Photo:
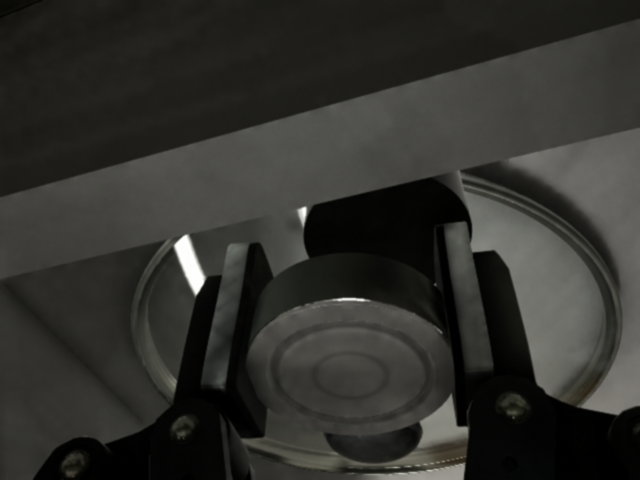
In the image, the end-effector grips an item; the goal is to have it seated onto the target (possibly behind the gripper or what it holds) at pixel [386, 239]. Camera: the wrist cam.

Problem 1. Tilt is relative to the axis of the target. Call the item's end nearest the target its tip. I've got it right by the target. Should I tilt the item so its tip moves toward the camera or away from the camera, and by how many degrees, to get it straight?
Tip toward the camera, 2°

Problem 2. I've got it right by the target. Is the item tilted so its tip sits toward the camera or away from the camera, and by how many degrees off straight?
Tip away from the camera, 2°

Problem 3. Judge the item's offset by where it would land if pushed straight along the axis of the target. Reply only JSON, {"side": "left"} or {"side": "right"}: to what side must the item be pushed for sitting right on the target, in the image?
{"side": "right"}
